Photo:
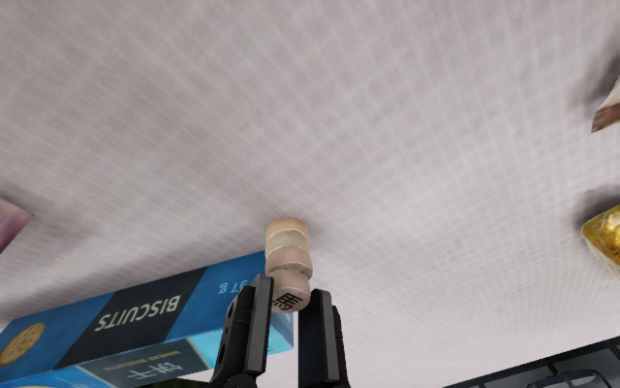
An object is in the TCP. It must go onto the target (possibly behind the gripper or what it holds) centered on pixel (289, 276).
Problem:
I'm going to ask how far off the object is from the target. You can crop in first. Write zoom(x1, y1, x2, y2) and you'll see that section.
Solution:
zoom(230, 230, 340, 340)
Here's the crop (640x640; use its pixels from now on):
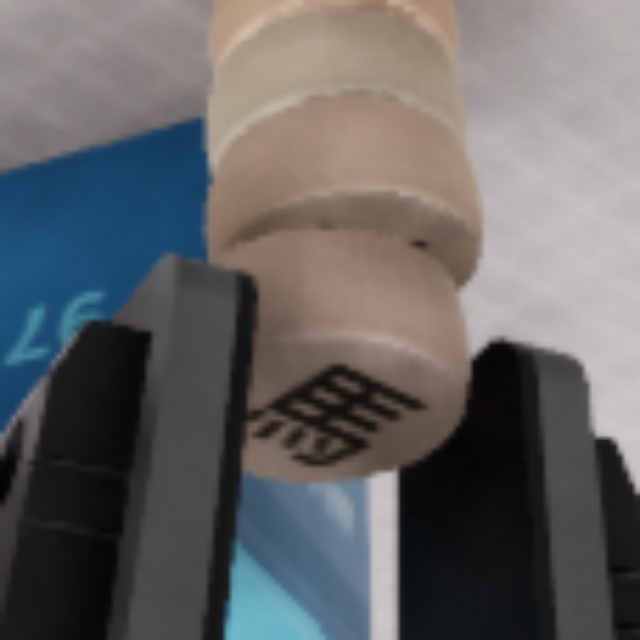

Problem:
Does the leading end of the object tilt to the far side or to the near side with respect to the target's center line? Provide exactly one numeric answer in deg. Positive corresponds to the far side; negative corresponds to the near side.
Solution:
1.8

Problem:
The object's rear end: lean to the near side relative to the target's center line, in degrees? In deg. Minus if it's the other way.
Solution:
1.8

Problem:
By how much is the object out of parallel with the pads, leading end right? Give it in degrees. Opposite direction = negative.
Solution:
0.1

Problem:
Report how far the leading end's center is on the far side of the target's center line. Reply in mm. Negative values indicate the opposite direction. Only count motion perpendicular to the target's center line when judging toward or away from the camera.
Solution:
1

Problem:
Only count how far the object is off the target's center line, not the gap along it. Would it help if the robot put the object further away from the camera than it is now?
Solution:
No

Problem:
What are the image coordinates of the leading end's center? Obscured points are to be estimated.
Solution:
[323, 303]

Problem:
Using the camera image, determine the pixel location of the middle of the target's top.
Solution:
[348, 270]

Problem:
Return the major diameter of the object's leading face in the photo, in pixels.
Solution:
277 px

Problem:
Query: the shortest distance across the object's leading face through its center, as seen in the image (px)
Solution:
154 px

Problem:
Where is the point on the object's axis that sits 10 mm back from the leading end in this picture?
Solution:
[321, 410]

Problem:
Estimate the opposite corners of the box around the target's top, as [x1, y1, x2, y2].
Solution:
[210, 190, 483, 342]

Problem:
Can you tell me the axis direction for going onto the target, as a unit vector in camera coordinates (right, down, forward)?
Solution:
[-0.12, -0.65, 0.75]

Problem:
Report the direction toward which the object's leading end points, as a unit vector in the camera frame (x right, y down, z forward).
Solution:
[-0.06, -0.63, 0.78]

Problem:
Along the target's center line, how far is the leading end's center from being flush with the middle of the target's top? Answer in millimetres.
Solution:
2 mm

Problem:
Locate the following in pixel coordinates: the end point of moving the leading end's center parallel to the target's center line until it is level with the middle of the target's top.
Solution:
[322, 281]

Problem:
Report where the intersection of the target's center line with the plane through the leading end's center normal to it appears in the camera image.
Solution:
[349, 292]
